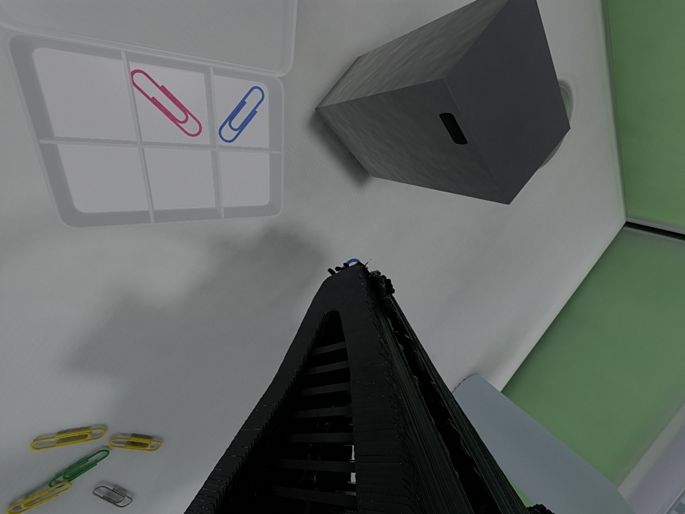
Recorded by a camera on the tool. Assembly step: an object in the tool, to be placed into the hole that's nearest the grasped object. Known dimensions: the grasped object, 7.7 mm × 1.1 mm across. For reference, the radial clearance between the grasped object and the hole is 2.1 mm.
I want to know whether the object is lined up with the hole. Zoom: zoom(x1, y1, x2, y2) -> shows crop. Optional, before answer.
zoom(290, 60, 540, 310)
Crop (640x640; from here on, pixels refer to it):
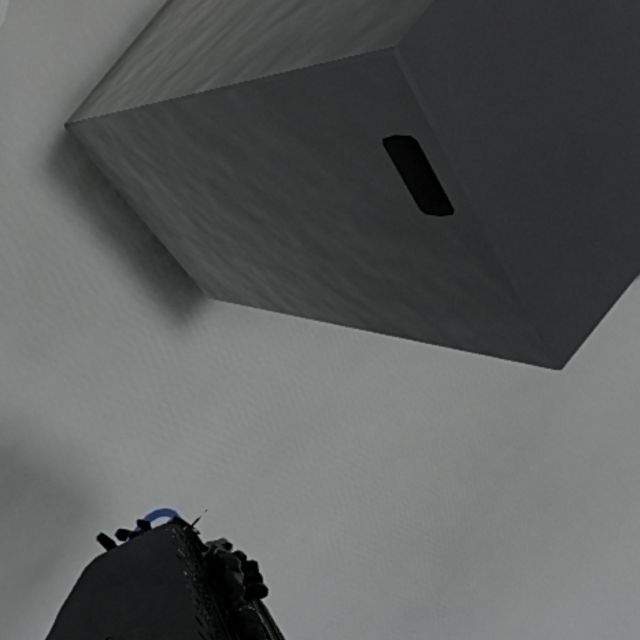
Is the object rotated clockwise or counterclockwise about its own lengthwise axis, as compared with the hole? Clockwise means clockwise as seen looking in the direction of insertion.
Clockwise
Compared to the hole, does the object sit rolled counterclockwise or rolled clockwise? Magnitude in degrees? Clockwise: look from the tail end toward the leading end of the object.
Clockwise, 10°
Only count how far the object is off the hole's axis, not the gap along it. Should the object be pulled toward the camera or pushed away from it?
pulled
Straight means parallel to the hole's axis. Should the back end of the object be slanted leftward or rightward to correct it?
It should be slanted leftward.
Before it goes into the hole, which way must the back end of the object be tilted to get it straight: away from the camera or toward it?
The back end must be tilted 4° toward the camera.
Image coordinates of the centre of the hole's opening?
(418, 177)
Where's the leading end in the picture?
(175, 510)
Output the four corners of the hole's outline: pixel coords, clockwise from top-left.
(378, 136), (413, 132), (458, 217), (423, 216)
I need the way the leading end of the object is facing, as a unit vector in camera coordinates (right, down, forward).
[0.57, -0.82, -0.05]
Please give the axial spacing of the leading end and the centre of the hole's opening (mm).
45.9 mm
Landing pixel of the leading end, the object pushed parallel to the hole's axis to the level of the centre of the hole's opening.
(404, 230)
